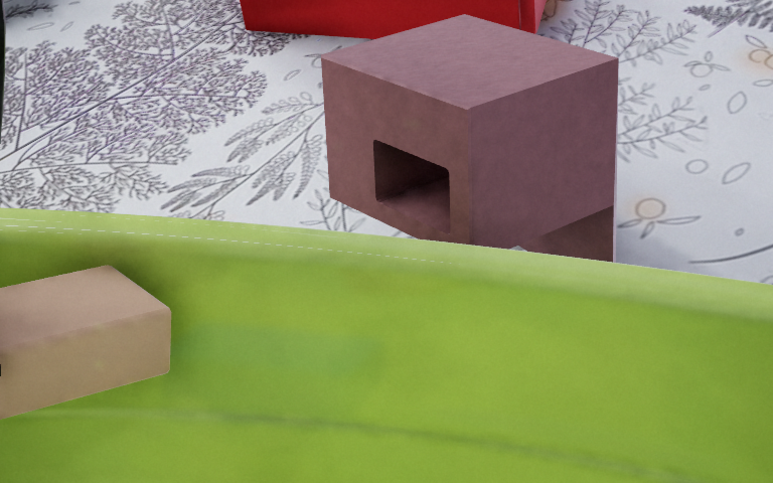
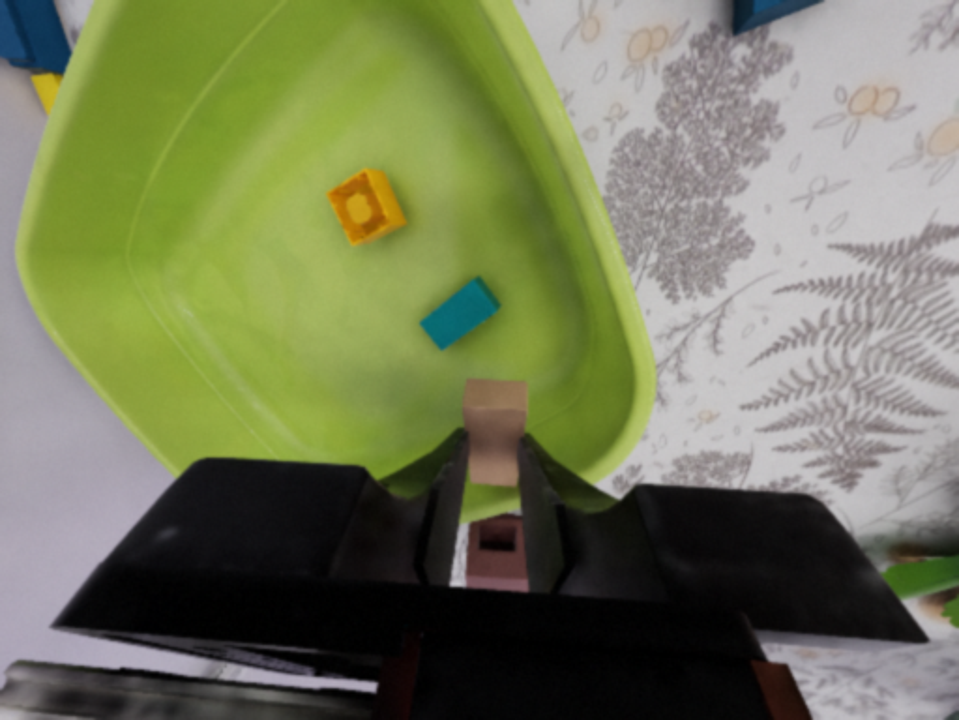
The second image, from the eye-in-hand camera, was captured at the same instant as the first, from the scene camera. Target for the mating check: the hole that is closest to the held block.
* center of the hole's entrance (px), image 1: [411, 186]
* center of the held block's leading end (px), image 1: [140, 317]
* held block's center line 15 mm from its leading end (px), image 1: [73, 333]
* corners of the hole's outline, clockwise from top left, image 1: [372, 138], [449, 169], [450, 235], [375, 201]
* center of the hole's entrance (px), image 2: [497, 537]
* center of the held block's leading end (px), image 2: [494, 472]
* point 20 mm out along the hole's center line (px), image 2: [497, 525]
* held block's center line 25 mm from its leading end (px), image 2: [494, 452]
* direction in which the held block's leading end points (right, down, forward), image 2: [0.03, 0.67, 0.74]
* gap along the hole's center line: 75 mm
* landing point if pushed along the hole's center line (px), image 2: [492, 529]
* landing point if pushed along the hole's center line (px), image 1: [420, 210]
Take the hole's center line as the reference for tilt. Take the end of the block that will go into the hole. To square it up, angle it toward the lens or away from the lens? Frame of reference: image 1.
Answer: Toward the lens
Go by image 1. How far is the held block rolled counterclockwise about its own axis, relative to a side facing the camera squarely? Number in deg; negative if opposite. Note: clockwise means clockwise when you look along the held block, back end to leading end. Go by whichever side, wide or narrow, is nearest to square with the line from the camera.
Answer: -30
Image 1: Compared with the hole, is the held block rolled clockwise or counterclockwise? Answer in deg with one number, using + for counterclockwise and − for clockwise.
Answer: -2
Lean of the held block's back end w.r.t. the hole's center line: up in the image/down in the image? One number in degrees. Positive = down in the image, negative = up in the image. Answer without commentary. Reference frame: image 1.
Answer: -6
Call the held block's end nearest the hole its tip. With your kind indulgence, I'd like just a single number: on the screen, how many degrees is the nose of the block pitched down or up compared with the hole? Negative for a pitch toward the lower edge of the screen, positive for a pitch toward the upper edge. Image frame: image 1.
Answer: -6°
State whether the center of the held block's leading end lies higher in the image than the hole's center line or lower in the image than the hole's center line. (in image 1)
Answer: lower
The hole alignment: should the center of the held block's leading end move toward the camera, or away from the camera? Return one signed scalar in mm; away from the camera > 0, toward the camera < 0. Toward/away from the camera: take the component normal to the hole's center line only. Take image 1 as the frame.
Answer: 0
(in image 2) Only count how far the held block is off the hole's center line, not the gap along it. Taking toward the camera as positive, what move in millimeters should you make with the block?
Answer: 5 mm
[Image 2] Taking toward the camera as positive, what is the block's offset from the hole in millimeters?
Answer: -5 mm
